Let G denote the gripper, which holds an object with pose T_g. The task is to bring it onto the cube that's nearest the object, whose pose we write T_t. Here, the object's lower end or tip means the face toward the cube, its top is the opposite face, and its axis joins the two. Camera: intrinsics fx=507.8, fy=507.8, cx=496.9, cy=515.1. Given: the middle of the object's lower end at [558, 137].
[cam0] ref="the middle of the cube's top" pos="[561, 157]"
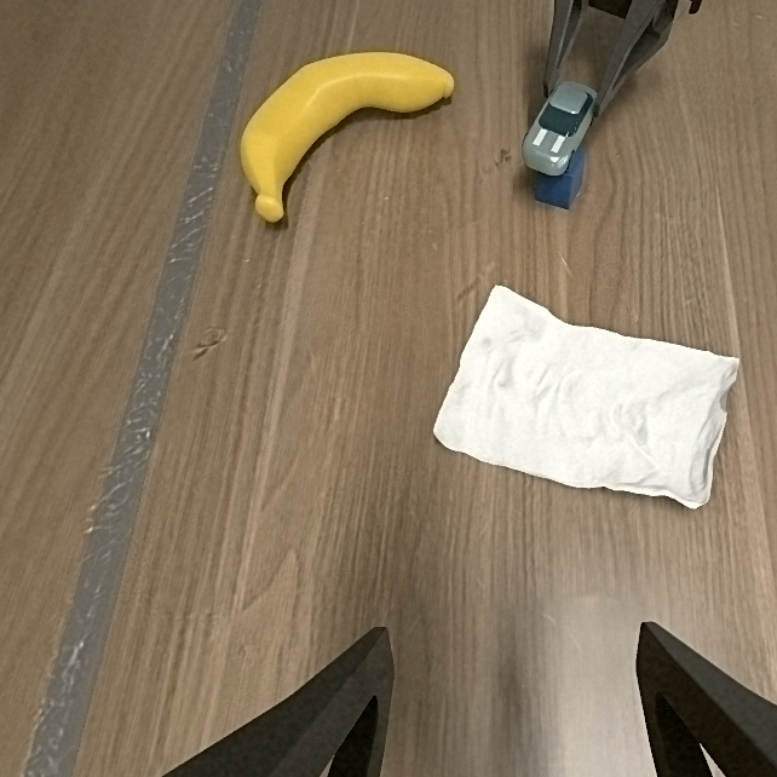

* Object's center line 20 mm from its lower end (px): [564, 105]
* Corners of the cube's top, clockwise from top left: [550, 139], [587, 149], [573, 176], [535, 165]
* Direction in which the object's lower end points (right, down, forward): [-0.06, 0.28, 0.96]
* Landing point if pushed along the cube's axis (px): [558, 143]
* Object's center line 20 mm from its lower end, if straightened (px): [561, 104]
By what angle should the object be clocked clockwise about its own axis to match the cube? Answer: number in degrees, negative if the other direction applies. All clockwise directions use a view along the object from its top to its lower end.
0
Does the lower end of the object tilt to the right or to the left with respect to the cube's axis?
Left
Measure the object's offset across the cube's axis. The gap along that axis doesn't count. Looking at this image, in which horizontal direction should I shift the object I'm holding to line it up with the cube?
To the right.
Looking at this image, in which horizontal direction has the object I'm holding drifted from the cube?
To the left.
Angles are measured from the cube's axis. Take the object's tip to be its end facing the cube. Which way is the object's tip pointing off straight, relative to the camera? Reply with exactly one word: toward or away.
away
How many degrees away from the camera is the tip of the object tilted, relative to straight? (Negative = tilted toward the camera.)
2°
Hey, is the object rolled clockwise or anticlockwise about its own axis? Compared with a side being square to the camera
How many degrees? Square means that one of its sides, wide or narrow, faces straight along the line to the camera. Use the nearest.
Clockwise, 14 degrees
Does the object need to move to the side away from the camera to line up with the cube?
No
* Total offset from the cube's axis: 12.9 mm
